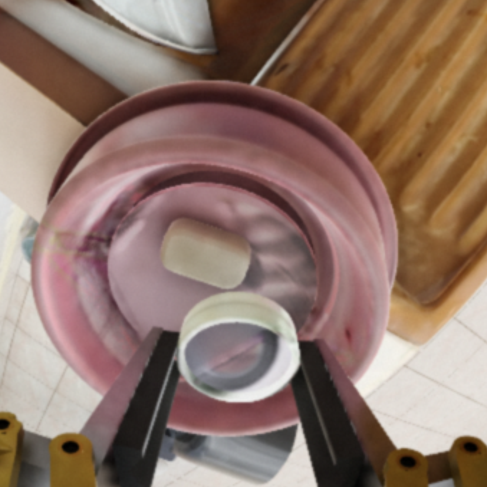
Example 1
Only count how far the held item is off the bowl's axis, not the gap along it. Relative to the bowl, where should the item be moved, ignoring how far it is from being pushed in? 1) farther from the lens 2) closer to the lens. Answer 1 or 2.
1

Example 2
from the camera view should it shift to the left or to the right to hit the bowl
to the left
